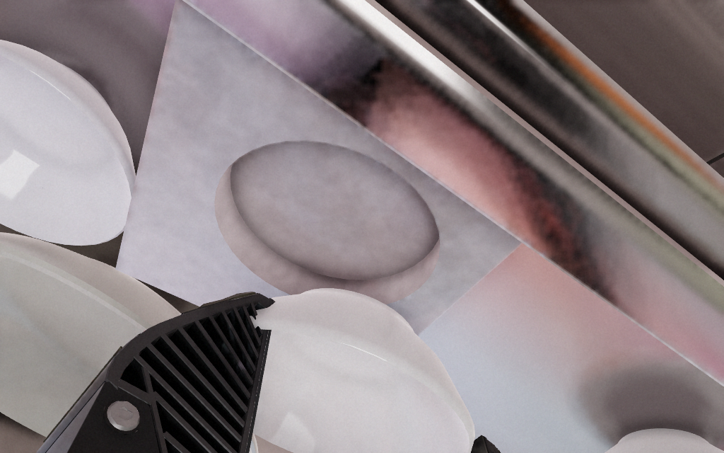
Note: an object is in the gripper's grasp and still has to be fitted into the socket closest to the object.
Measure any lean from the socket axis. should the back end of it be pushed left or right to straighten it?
right

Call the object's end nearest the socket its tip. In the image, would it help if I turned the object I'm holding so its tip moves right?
No

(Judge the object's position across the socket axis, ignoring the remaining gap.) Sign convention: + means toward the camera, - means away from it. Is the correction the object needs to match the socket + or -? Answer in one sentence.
The correction is +.

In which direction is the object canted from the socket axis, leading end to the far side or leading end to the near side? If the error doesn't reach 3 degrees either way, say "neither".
Near side

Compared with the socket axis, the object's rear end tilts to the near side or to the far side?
Far side

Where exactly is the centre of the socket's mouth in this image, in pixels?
(324, 235)

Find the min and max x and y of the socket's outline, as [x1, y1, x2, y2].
[214, 140, 439, 308]

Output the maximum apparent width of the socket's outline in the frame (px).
232 px

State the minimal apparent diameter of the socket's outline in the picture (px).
158 px

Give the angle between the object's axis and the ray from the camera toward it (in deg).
60 degrees

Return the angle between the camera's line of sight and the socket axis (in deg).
48 degrees
